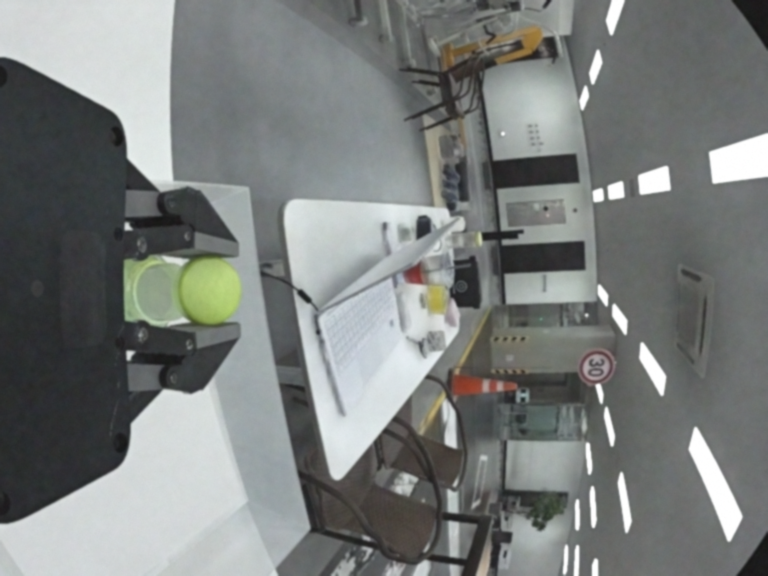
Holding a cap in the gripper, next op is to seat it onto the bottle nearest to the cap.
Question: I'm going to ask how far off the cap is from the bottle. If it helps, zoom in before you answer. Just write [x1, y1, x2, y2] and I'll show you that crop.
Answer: [100, 200, 260, 360]
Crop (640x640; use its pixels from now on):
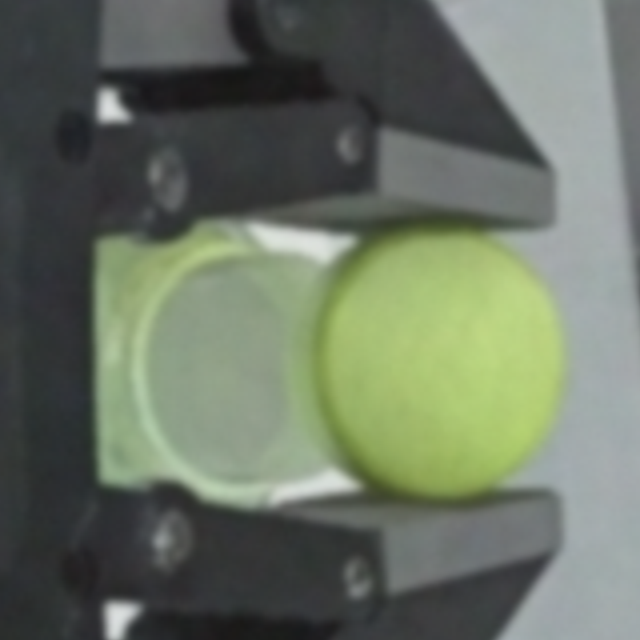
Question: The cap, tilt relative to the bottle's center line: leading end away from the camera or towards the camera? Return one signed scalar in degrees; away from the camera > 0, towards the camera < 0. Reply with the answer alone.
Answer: 21
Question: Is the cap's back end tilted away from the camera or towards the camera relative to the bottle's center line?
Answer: towards
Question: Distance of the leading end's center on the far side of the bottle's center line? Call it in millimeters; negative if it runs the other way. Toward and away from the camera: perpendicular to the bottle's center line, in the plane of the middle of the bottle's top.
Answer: 11.9
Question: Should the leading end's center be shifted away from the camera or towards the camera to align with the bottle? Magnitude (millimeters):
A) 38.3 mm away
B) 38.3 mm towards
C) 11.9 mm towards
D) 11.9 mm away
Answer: C
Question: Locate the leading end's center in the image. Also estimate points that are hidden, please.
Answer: (411, 362)
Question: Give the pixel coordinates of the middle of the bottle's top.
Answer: (287, 367)
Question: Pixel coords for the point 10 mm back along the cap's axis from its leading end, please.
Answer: (439, 361)
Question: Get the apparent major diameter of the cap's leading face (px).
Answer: 269 px
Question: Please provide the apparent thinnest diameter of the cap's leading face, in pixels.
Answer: 245 px
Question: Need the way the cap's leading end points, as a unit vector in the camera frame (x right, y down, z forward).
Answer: [-0.72, 0.02, 0.70]
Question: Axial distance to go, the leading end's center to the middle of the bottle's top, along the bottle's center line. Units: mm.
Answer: 8.0 mm
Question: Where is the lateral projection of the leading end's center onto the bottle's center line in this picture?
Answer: (327, 364)
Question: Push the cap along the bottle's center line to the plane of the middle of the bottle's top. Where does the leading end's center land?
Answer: (370, 365)
